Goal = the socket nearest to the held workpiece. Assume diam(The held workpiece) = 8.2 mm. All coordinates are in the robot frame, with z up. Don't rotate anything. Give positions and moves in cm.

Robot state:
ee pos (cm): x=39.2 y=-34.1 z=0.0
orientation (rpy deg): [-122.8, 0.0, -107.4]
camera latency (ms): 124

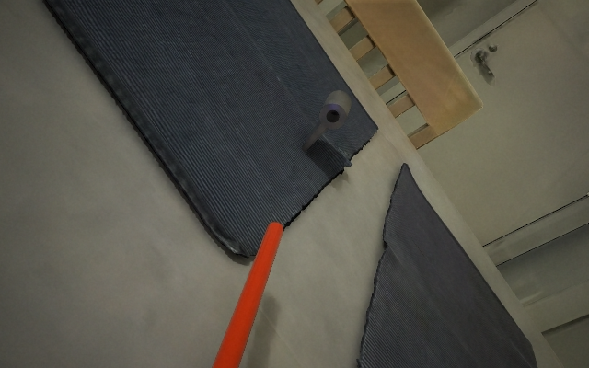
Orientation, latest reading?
[-122.8, 0.0, -107.4]
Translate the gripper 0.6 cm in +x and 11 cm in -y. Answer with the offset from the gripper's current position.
x=0.6 y=-11.0 z=0.0
